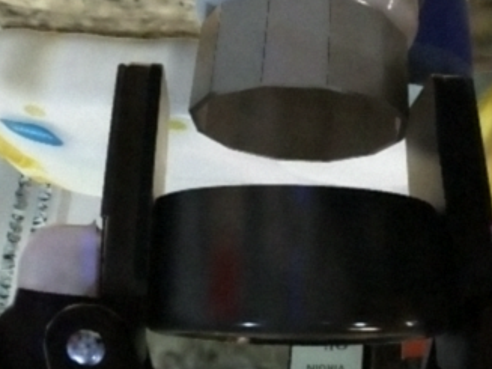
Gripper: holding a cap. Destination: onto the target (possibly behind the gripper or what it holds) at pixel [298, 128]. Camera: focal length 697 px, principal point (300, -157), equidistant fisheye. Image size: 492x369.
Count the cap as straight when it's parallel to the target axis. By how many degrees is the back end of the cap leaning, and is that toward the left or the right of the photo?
5°, toward the right.
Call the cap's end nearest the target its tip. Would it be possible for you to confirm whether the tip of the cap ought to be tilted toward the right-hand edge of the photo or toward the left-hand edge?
It ought to be tilted toward the right-hand edge.
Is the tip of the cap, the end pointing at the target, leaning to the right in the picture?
No
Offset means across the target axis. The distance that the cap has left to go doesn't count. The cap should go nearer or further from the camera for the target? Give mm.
Further, 6.9 mm.
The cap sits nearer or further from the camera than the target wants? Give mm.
Nearer, 6.9 mm.
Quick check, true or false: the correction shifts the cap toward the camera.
False
